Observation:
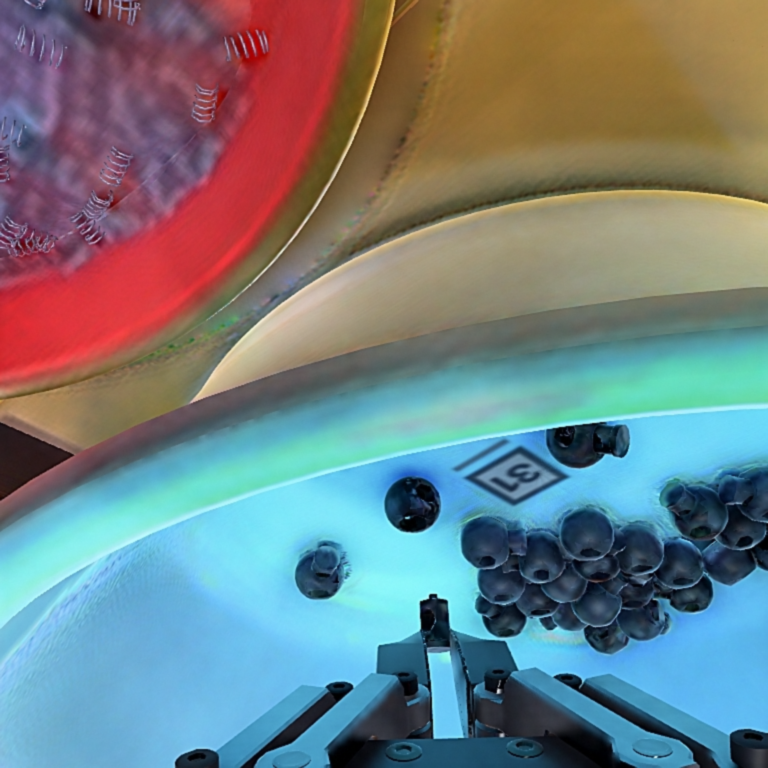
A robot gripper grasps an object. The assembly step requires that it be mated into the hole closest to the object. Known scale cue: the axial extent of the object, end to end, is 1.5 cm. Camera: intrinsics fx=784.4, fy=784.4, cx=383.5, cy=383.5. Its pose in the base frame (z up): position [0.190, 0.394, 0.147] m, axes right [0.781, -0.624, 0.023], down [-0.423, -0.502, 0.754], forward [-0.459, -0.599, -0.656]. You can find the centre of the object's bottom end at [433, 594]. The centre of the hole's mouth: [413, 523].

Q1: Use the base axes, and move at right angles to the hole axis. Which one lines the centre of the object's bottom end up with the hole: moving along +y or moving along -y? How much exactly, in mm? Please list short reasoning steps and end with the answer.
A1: Move right ≈ -4.6 mm, along [0.82, -0.57, 0.00]
Move to the far side ≈ 3.7 mm, along [-0.57, -0.82, 0.00]
y: -4.6 × -0.57 + 3.7 × -0.82 = -0.4 mm
So: 0.4 mm -y

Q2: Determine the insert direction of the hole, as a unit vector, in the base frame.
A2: [0.00, 0.00, -1.00]

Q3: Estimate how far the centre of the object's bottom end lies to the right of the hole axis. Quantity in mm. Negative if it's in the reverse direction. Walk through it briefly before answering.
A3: Leading end at [433, 594], hole at [413, 523]
Gap along the axis ≈ 25.9 mm
Pushed straight in, it lands at [427, 516]
Its miss has a component of 14.7 px right
Scale that way ≈ 3.22 px/mm
Offset = 14.7 / 3.22 = 4.6 mm
So: 4.6

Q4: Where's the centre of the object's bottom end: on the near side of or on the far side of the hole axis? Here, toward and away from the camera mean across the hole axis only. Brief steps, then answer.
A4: Leading end at [433, 594], hole at [413, 523]
Gap along the axis ≈ 25.9 mm
Pushed straight in, it lands at [427, 516]
Its miss has a component of 6.2 px to the near side
Scale that way ≈ 1.68 px/mm
Offset = 6.2 / 1.68 = 3.7 mm
So: Near side

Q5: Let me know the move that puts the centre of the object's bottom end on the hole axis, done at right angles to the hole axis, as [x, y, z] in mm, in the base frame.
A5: [-5.9, -0.4, 0.0]

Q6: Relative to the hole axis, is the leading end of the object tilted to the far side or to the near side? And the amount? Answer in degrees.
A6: 12° to the near side

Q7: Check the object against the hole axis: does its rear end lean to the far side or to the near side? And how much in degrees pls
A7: 12° to the far side

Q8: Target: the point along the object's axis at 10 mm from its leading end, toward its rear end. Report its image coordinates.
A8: [435, 630]

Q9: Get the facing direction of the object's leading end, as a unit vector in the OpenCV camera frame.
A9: [-0.03, -0.87, 0.49]

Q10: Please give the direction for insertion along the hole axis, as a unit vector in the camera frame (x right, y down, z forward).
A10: [-0.02, -0.75, 0.66]

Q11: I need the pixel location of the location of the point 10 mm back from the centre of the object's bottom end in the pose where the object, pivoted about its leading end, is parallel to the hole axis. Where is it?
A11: [435, 627]

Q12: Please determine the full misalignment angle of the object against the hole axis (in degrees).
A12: 12
